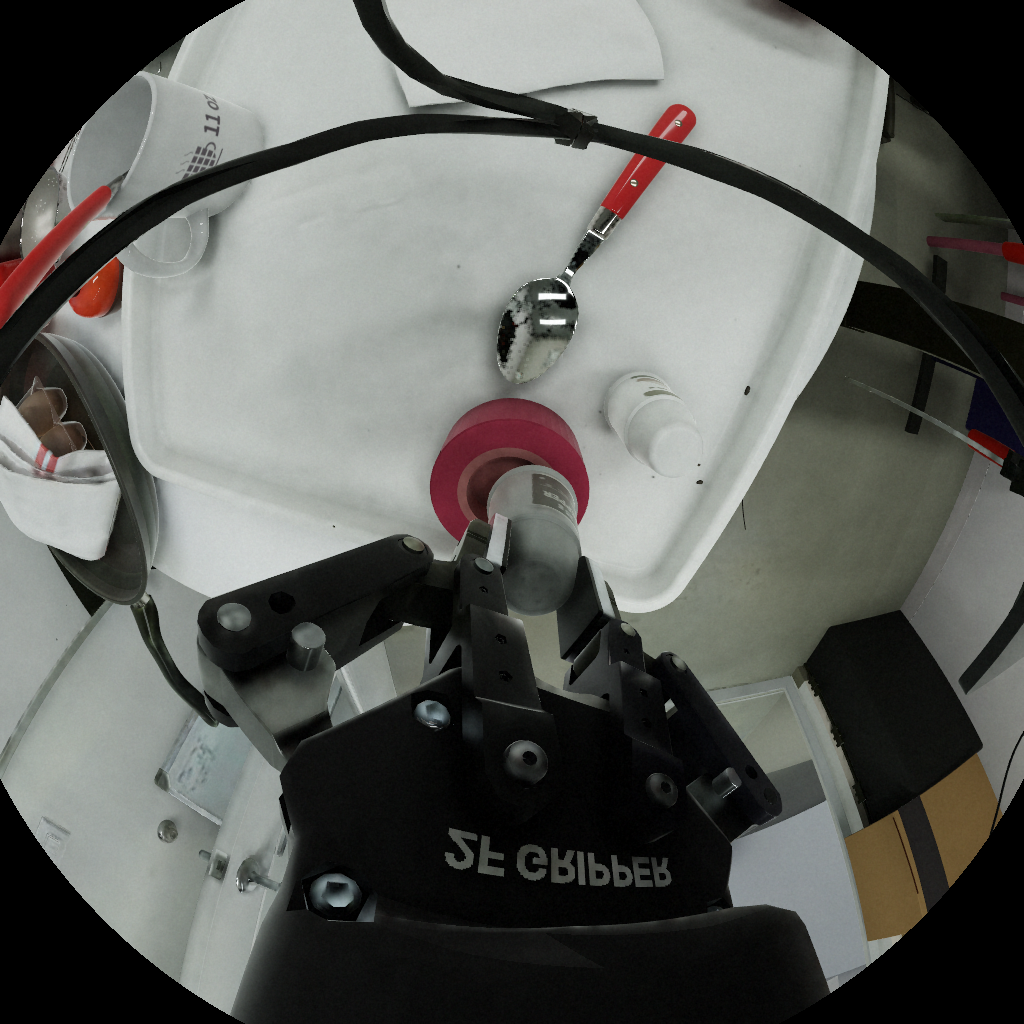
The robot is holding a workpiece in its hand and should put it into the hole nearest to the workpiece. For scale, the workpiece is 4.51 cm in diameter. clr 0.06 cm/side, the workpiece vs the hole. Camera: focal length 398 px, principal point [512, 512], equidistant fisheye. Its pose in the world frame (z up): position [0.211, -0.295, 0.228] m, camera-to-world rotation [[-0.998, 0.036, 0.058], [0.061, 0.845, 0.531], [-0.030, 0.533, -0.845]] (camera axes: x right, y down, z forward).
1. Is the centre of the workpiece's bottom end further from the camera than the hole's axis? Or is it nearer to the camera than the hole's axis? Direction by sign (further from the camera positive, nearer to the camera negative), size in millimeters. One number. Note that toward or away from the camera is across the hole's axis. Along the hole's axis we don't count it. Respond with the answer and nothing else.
-2.9
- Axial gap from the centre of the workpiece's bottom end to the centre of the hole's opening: 16.5 mm
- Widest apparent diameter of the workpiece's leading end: 90 px
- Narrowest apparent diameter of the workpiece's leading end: 83 px

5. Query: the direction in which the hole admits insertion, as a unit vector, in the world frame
[0.00, 0.00, -1.00]
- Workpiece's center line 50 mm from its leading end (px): [533, 555]

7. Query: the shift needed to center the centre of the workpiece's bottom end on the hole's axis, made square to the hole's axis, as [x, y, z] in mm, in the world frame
[12.3, 2.1, 0.0]
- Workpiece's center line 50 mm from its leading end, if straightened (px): [533, 574]
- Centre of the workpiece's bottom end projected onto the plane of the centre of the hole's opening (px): [531, 491]

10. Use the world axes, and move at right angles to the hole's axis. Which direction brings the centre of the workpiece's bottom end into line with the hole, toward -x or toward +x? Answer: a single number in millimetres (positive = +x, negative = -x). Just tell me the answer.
12.3

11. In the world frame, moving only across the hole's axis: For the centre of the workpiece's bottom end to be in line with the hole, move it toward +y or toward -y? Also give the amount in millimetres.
+y, 2.1 mm
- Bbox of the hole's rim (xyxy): [466, 456, 551, 531]

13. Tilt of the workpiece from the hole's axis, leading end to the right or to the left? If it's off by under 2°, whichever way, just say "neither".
neither

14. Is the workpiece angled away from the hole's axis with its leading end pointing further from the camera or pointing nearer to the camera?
Further

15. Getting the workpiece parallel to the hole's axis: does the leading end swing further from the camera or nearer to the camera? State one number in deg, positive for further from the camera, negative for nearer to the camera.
-10
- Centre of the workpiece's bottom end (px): [532, 507]
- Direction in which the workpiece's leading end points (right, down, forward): [0.04, -0.38, 0.93]
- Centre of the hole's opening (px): [509, 495]
